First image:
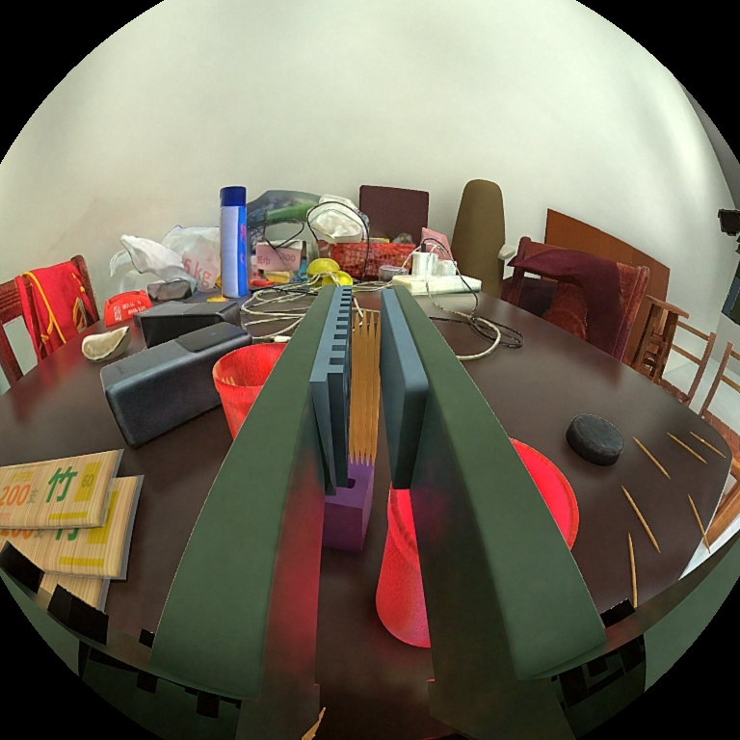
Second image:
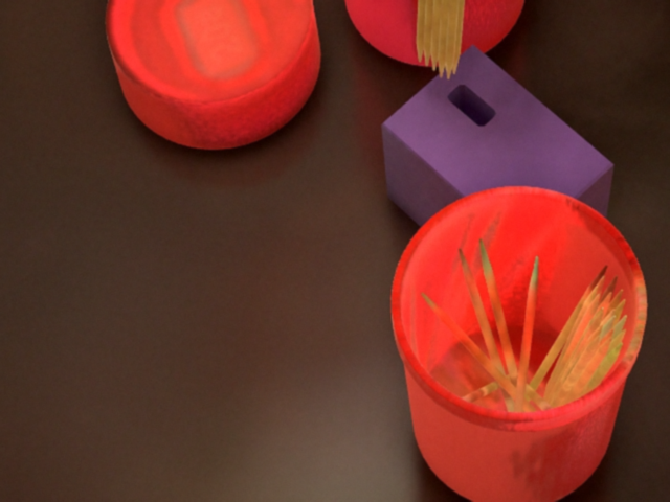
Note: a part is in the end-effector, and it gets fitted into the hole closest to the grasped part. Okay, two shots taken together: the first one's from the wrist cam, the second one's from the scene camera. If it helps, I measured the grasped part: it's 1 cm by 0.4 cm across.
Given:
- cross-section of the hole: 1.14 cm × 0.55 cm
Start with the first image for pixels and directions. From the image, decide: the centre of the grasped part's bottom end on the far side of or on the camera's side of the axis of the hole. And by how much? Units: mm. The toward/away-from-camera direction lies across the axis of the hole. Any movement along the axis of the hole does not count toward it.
0.9 mm to the far side
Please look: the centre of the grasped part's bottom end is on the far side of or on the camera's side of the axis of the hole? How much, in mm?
0.9 mm to the far side
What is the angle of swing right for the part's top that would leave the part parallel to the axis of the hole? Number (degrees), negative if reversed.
1
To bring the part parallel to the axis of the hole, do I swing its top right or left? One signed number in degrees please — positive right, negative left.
1
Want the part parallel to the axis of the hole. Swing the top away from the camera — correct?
yes
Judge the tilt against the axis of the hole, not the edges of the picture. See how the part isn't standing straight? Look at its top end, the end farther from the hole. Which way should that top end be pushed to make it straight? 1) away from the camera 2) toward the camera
1
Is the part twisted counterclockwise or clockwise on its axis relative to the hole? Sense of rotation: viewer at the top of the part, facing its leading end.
counterclockwise
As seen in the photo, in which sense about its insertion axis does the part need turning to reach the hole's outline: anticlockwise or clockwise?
clockwise
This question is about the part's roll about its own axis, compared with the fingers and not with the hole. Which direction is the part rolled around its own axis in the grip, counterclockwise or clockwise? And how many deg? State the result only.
6 degrees clockwise
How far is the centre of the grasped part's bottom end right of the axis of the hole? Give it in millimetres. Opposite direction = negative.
8.6
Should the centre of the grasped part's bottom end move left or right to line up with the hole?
left
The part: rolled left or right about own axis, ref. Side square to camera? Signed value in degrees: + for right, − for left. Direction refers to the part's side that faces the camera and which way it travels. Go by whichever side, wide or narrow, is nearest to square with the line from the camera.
-5
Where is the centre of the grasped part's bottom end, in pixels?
(362, 464)
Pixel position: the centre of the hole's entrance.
(341, 481)
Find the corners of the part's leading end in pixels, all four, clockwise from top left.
(352, 460), (374, 462), (373, 467), (351, 465)
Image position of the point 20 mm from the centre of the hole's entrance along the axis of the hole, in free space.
(339, 445)
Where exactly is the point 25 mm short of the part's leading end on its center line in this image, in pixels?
(363, 414)
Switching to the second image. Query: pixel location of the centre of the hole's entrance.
(471, 105)
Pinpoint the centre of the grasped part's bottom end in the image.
(436, 69)
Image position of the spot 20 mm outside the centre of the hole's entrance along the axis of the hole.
(471, 60)
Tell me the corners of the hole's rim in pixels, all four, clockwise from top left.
(445, 97), (462, 82), (498, 113), (481, 128)
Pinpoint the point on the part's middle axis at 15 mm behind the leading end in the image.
(438, 31)
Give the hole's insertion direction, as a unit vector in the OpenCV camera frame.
[0.06, 0.41, 0.91]
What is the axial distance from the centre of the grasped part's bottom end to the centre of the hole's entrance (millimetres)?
9.7
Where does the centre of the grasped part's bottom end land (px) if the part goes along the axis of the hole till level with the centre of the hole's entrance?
(437, 90)
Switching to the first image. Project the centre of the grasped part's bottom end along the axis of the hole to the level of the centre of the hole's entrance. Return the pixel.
(362, 480)
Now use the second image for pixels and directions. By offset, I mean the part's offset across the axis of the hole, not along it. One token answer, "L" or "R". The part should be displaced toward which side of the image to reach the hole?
R
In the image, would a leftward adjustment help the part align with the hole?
No
